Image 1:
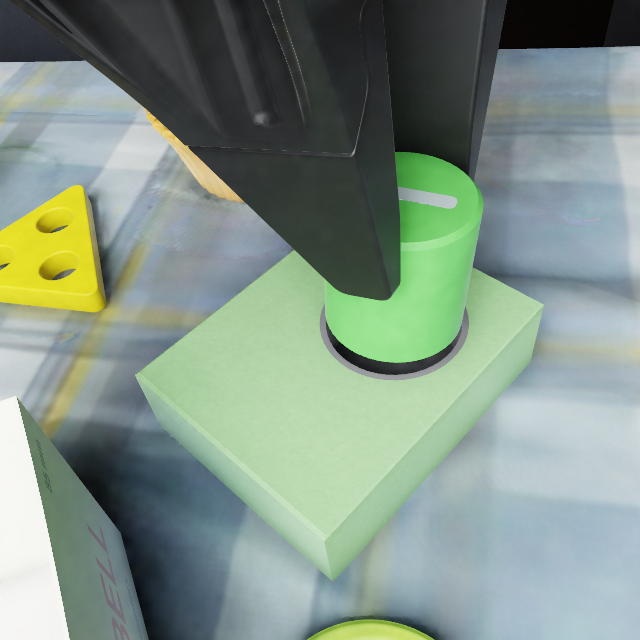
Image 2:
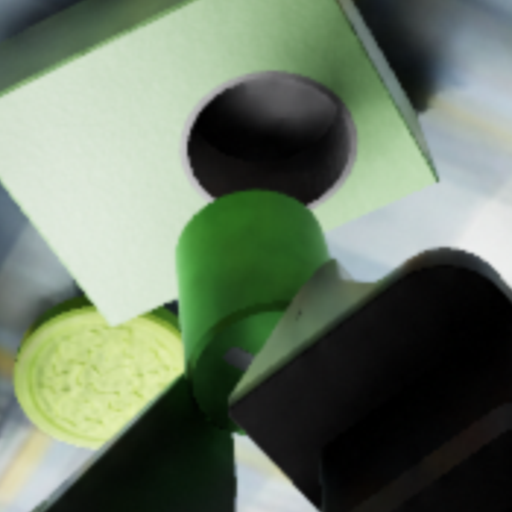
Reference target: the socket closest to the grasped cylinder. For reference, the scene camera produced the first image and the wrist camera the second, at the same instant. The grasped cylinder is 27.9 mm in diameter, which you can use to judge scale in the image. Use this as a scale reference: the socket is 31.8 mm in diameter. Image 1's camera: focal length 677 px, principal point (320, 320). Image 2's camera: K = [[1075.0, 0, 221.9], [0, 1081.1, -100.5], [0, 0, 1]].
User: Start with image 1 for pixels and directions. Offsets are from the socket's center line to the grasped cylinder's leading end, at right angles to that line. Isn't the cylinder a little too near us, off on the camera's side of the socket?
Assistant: Yes

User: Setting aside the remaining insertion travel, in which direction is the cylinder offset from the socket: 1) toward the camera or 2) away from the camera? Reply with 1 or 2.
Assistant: 1

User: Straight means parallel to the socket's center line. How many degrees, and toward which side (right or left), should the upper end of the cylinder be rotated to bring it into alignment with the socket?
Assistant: 3.5° to the left

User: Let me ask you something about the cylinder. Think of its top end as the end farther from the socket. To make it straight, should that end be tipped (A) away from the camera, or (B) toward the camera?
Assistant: B
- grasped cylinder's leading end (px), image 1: (393, 313)
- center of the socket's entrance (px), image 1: (393, 319)
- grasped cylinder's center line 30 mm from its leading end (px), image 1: (402, 193)
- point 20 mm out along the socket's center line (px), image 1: (392, 258)
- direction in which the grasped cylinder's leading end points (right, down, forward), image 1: [0.03, 0.68, 0.73]
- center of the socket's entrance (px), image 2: (268, 148)
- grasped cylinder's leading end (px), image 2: (249, 250)
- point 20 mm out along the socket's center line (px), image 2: (276, 216)
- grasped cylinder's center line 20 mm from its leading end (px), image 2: (265, 329)
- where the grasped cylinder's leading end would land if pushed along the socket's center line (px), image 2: (245, 194)
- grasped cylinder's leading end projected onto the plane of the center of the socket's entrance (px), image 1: (393, 359)
